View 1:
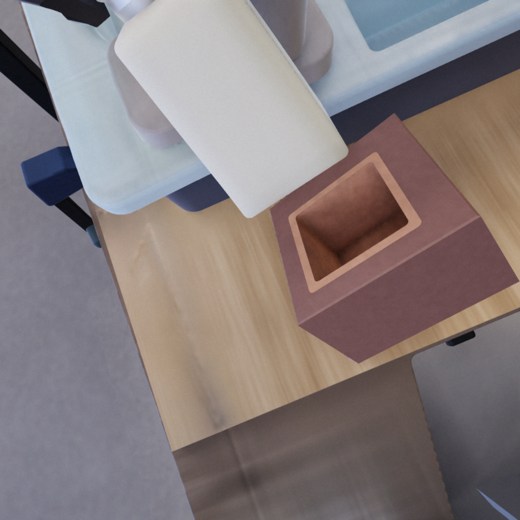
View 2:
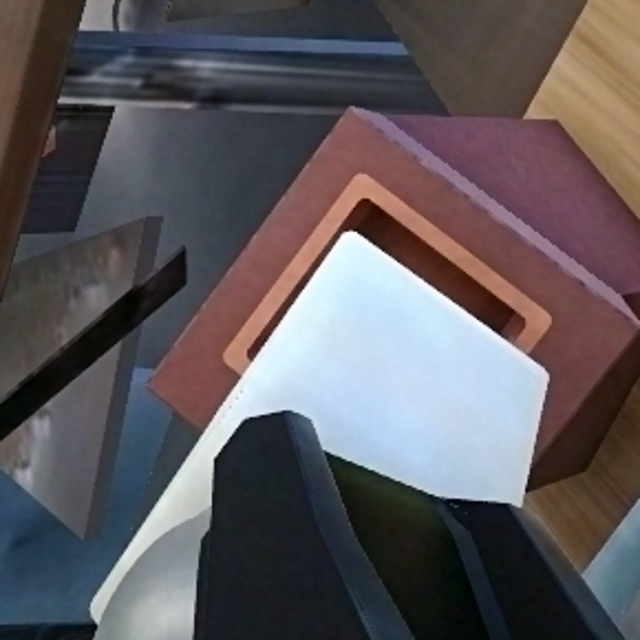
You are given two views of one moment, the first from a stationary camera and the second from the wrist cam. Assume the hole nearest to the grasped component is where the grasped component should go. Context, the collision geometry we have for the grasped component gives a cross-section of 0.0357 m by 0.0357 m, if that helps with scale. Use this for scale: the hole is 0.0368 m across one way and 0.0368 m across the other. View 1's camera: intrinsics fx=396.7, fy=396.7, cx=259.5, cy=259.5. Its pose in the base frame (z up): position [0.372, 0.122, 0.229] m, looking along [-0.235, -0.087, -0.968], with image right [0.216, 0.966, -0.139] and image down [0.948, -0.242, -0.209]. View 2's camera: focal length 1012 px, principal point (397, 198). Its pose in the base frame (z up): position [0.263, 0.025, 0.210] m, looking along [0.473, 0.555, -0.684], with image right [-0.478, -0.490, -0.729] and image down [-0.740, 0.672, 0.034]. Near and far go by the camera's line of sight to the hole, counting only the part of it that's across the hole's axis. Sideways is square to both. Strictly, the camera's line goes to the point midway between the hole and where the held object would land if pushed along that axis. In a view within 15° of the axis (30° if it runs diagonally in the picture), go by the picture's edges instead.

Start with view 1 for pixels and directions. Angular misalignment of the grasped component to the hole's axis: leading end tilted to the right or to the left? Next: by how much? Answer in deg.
left, 7°

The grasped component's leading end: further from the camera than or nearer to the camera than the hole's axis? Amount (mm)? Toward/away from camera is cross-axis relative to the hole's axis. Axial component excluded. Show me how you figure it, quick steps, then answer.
View 1: leading end at (288, 161), hole at (344, 219)
View 2: leading end at (381, 390), hole at (384, 339)
Let g be the gap along the axis, d the offset away from view 1's camera, and s the offset to the right in view 1
s ≈ 0.2 mm
In view 1 it looks 25.9 mm out along the axis: 0.74 g + 0.67 d = 25.9
In view 2 it looks 4.1 mm across the axis (right is positive): 0.98 d + 0.21 s = 4.1
Solving: g = 31.3 mm, d = 4.1 mm
So: further, 4.1 mm

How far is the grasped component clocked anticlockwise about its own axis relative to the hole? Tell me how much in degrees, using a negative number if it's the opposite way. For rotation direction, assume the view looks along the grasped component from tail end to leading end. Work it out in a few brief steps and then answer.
Across its leading end, its midline runs from (244, 191) to (336, 129)
Matched to the hole, that would run from (244, 190) to (336, 129)
So it's rolled about 1° anticlockwise
So: 1

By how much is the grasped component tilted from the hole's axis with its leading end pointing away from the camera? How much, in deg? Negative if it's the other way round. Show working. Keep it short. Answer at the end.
If it were straight, the grasped component would be seen about 59° from end-on
It's seen about 61° from end-on
Its tail end leans 61 - 59 = 2° further from the camera, so its leading end points nearer to the camera
So: -2
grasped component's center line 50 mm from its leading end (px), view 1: (181, 17)
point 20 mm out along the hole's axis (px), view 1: (312, 187)
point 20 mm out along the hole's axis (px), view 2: (367, 362)
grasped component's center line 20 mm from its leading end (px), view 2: (356, 445)
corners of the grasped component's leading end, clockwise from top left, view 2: (351, 225), (551, 370), (410, 548), (220, 410)
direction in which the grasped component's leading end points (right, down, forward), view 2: [0.14, -0.16, 0.98]
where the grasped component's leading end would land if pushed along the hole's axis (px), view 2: (405, 349)
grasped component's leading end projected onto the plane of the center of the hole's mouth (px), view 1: (339, 213)
